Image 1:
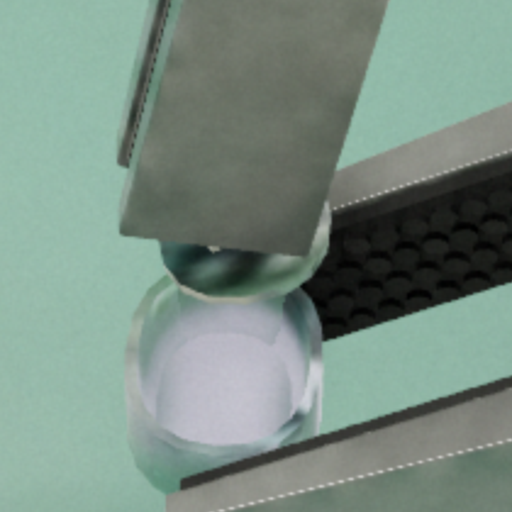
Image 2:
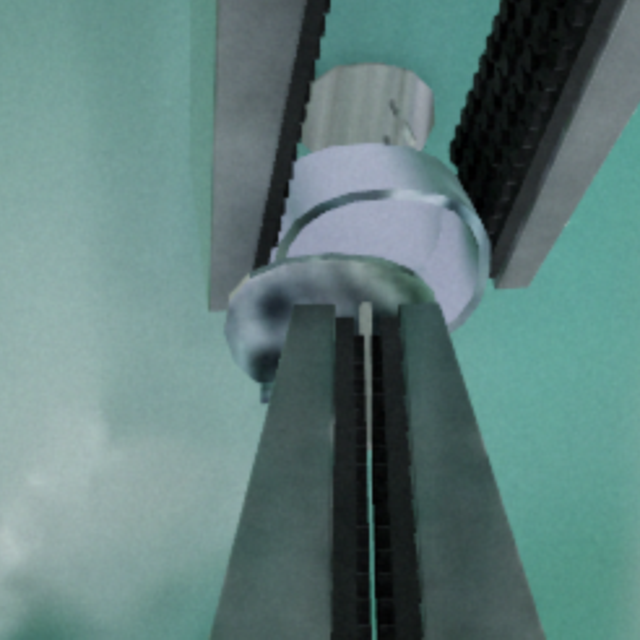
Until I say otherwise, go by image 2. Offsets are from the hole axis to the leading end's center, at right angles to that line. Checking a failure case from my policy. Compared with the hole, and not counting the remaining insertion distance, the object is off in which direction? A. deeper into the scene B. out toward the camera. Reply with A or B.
B
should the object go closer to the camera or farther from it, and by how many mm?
farther from the camera, 5.0 mm
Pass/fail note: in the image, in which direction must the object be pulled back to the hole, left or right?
Right
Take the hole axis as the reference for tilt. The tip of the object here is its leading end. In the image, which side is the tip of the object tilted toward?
Right
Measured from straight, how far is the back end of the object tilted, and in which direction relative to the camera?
4°, away from the camera
